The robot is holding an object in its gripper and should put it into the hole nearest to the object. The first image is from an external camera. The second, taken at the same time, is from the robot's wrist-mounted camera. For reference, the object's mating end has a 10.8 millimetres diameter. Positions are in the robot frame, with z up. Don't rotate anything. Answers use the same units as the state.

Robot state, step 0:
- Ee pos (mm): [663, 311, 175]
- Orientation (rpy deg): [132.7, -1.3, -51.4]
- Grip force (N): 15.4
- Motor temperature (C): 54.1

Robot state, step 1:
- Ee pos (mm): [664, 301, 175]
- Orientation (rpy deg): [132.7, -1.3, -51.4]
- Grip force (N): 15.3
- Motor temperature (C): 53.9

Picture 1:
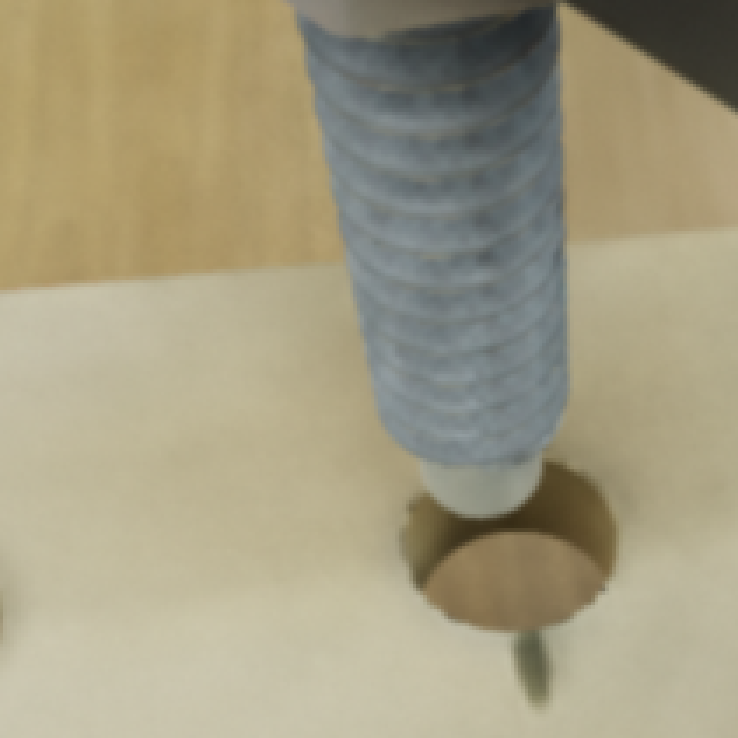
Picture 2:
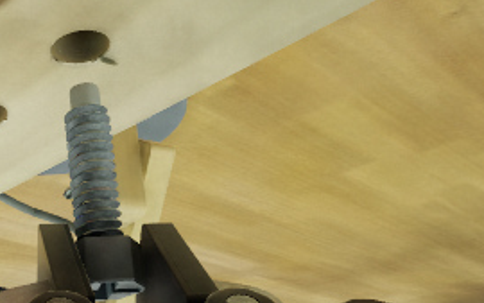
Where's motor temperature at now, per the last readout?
53.9 C
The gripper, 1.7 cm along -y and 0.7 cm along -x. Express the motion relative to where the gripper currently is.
[-7, -17, 0]
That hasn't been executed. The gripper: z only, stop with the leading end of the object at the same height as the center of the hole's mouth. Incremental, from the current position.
[0, 0, -10]
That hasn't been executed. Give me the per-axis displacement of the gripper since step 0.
[1, -10, 0]
